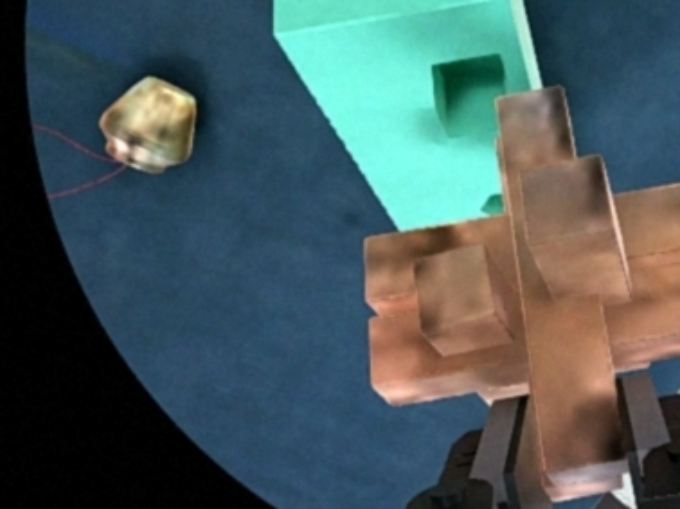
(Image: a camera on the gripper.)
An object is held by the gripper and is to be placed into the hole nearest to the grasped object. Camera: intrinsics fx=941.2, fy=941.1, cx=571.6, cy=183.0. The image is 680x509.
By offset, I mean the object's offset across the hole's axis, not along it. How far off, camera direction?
1.5 mm too close to the camera.

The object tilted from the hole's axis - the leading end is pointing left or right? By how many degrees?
Left, 1 deg

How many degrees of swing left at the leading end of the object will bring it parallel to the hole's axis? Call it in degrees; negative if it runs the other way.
-1

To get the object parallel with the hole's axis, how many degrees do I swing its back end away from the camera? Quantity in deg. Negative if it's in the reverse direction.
+1

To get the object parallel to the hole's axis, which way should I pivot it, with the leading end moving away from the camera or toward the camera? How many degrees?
Toward, 1 deg
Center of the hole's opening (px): [472, 98]
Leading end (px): [531, 127]
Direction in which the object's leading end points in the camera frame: [-0.14, -0.87, 0.48]
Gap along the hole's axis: 9.8 mm
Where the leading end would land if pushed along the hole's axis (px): [526, 88]
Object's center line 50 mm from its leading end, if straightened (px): [562, 357]
